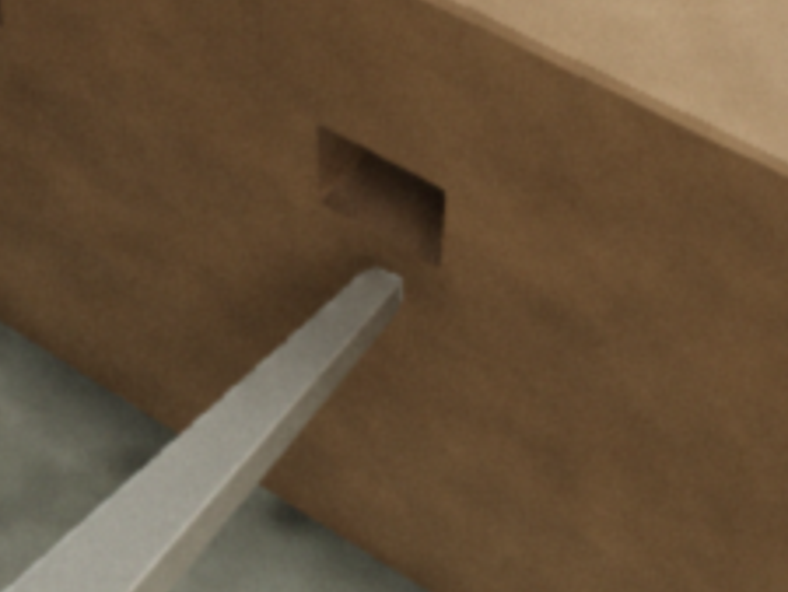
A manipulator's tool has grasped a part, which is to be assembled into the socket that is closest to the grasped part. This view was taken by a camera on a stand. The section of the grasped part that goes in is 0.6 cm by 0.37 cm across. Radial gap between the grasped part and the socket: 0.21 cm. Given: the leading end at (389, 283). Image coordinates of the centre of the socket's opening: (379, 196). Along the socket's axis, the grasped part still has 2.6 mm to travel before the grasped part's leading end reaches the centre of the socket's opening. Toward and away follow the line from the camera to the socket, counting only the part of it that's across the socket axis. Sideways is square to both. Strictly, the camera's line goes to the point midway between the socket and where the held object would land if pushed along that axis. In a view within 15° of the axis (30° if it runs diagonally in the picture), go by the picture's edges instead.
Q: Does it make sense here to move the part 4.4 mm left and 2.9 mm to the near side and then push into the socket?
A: No. Swing the part's rear end 5.0° to the far side, pivoting on its leading end. Turn it 7.3° clockwise, as seen from its rear end. Then make that move, and guide it straight in.
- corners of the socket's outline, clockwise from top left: (316, 122), (446, 191), (440, 268), (317, 201)
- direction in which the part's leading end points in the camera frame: [0.59, -0.59, 0.56]
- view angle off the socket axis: 56.8°
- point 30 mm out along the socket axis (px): (83, 509)
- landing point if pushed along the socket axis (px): (411, 258)
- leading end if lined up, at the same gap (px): (356, 220)
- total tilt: 5.1°
